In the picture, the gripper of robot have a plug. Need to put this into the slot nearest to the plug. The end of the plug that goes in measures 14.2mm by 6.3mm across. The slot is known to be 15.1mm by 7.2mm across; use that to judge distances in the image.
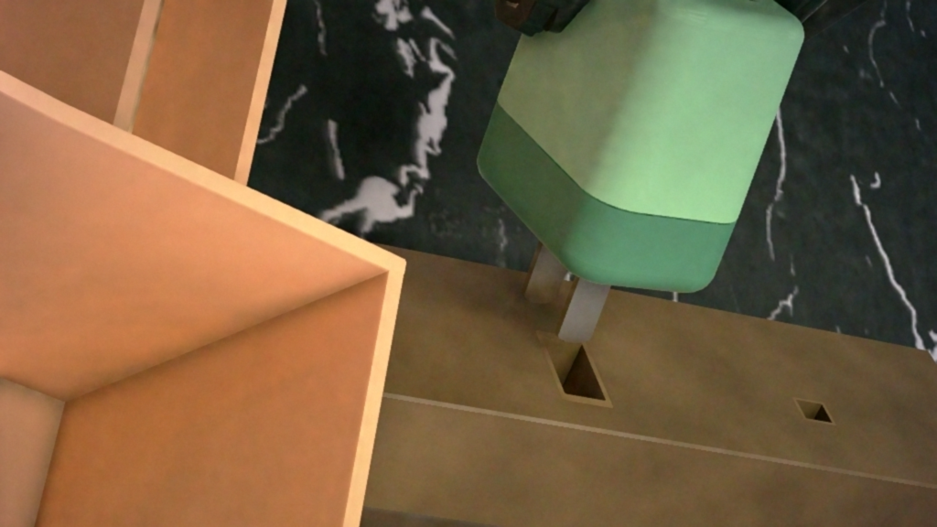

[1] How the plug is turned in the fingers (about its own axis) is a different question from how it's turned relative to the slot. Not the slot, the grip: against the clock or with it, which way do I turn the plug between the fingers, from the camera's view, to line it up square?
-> with

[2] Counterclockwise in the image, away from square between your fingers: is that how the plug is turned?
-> Yes

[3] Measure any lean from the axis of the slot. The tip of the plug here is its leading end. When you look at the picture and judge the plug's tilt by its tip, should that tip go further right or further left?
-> The tip should go further left.

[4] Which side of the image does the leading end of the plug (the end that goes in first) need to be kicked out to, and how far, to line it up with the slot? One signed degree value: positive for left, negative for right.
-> 4°

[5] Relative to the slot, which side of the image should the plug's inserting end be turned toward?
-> Left

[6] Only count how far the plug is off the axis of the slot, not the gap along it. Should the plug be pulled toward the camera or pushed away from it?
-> pulled

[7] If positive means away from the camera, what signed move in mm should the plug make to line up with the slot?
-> -4.0 mm

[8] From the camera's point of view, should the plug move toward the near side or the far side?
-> Toward the near side.

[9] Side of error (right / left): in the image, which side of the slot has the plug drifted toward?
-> Left

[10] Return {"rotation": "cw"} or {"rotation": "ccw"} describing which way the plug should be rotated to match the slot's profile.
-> {"rotation": "cw"}

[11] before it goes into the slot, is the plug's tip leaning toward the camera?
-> yes

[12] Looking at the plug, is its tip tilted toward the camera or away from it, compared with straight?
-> toward
